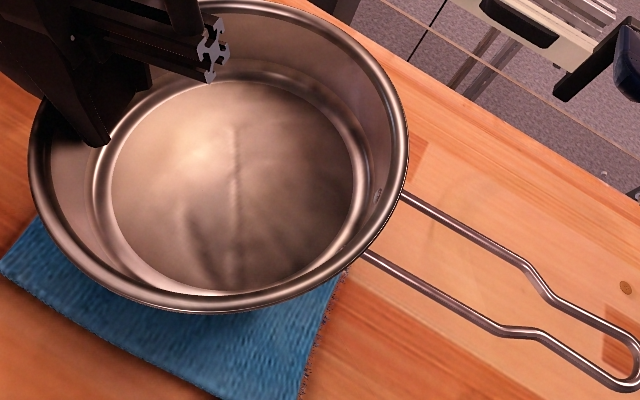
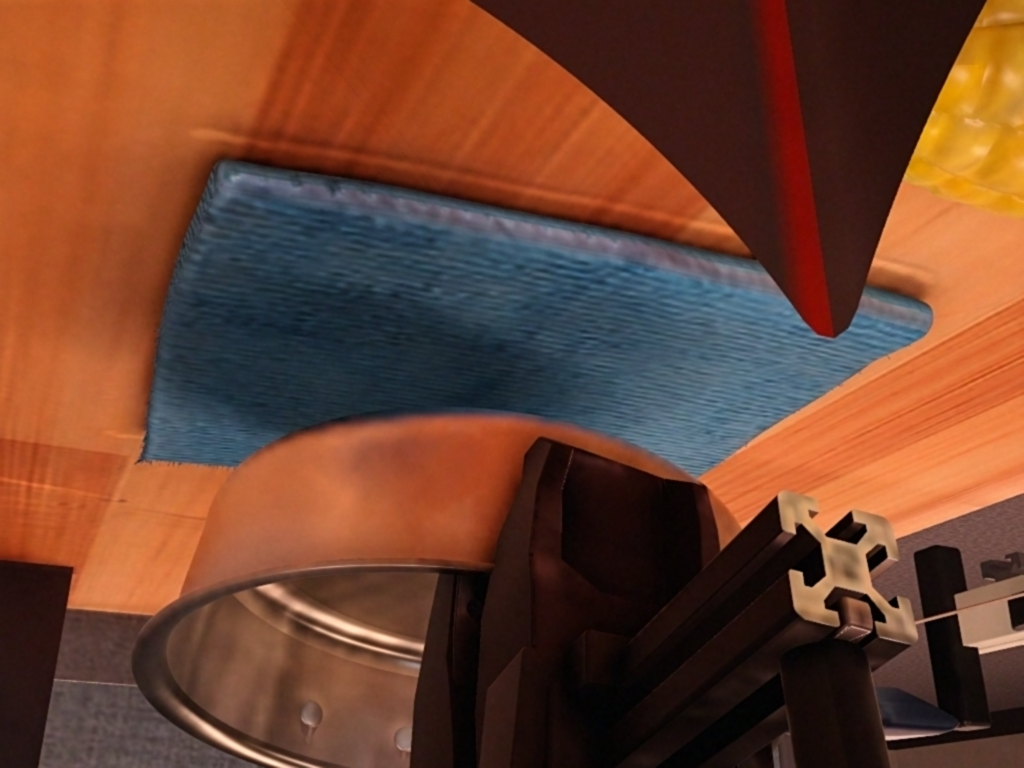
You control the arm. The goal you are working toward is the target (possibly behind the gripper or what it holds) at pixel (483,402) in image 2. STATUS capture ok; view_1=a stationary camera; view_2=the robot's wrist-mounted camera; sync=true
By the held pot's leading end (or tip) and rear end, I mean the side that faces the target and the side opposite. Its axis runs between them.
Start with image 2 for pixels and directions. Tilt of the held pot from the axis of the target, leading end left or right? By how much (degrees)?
5 degrees right

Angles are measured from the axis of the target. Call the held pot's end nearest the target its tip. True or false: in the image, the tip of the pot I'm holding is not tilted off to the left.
True

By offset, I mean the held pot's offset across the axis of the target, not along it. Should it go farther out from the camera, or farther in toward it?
Farther in toward the camera, 1.1 mm.

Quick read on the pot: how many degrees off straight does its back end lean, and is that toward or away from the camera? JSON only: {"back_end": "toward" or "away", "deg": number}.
{"back_end": "toward", "deg": 12}

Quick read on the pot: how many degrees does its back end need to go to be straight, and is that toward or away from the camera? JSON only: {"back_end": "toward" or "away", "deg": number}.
{"back_end": "away", "deg": 12}
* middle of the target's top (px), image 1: [224, 212]
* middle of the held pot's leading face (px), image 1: [236, 175]
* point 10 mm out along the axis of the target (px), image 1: [226, 199]
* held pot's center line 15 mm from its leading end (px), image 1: [231, 150]
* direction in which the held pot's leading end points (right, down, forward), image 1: [-0.07, 0.44, 0.89]
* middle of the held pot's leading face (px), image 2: [481, 550]
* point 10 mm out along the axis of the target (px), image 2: [482, 454]
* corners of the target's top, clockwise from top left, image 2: [174, 169], [946, 323], [638, 519], [137, 461]
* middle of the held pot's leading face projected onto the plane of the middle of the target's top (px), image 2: [482, 405]
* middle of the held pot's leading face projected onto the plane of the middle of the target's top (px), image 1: [226, 212]
